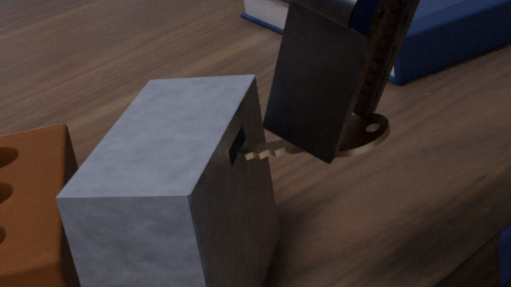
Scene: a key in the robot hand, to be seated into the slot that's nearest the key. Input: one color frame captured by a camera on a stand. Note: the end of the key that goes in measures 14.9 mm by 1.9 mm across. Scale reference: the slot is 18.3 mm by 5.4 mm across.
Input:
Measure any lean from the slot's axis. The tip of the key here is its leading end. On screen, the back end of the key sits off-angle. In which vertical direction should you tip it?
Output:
Down

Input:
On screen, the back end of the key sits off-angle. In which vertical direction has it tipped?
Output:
Up

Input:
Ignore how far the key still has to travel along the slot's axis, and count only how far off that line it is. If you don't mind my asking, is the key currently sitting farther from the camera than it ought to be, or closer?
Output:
closer

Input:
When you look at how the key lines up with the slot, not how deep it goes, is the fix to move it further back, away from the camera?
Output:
Yes

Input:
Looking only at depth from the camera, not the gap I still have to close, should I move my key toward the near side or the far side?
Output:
Toward the far side.

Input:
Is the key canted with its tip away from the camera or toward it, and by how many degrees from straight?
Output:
Tip away from the camera, 5°

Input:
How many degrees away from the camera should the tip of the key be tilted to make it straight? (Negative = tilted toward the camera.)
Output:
-5°

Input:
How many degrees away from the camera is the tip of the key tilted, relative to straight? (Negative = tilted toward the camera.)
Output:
5°

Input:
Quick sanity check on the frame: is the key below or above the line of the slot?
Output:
Below

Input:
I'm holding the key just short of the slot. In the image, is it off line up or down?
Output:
down
